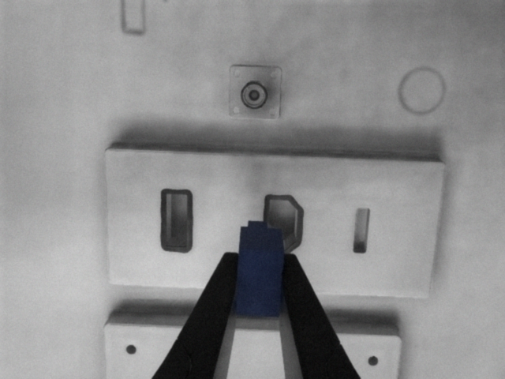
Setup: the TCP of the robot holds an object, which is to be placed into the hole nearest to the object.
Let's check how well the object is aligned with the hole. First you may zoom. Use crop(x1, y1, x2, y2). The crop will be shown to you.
crop(190, 170, 330, 310)
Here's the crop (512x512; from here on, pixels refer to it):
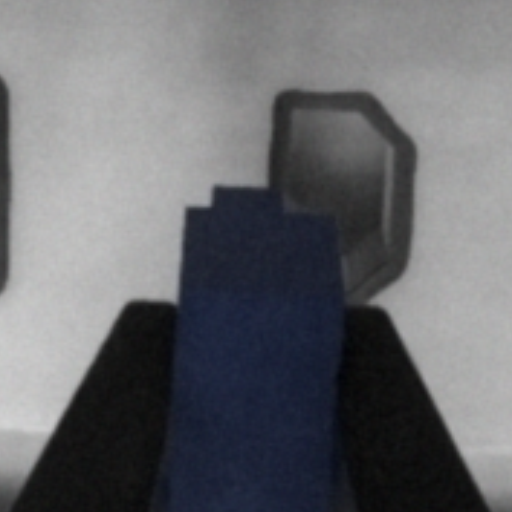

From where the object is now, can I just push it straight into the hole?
Not yet. Swing the object's back end 5° nearer to the camera, pivoting on its leading end. Move the object 8 mm to the right and 2 mm nearer to the camera. Then slide it straight in.

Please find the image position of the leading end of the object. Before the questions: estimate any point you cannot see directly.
(253,271)

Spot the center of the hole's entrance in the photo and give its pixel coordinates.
(339,204)

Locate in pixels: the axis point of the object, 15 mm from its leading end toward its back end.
(253,348)

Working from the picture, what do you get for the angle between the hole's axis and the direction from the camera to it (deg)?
18

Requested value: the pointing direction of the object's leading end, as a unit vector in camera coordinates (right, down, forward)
[0.01, -0.32, 0.95]

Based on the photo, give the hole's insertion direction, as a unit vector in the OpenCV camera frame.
[0.02, -0.24, 0.97]

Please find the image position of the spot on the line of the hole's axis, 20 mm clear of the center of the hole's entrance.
(347,275)

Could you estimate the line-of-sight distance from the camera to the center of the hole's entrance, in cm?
18.4 cm

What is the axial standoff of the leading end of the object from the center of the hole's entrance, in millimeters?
13

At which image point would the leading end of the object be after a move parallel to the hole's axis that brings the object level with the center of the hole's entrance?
(255,225)

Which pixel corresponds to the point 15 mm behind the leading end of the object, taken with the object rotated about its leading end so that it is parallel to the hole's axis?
(252,334)
